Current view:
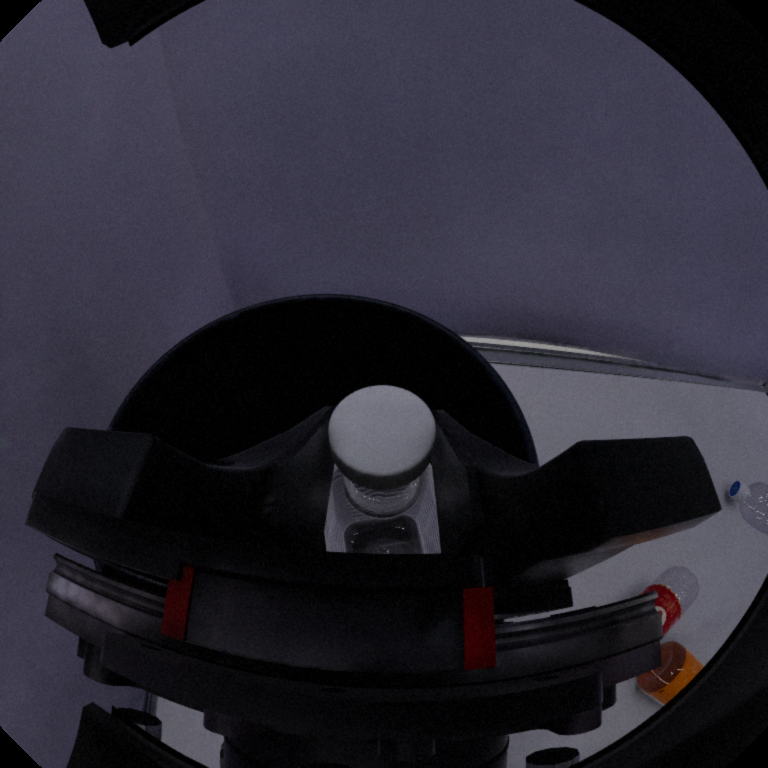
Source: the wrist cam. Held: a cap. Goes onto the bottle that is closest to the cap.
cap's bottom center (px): (382, 443)
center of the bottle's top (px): (381, 466)
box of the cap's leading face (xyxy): [331, 402, 433, 490]
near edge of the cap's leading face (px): (383, 490)
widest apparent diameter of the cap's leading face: 102 px
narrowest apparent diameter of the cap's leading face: 87 px
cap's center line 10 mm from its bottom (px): (381, 429)
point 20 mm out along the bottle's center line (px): (380, 446)
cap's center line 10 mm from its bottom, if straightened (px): (381, 430)
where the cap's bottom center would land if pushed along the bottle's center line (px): (383, 476)

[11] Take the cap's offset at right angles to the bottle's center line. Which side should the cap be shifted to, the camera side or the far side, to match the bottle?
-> The far side, 5 mm.

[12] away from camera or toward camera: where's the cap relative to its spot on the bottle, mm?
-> toward camera, 5 mm
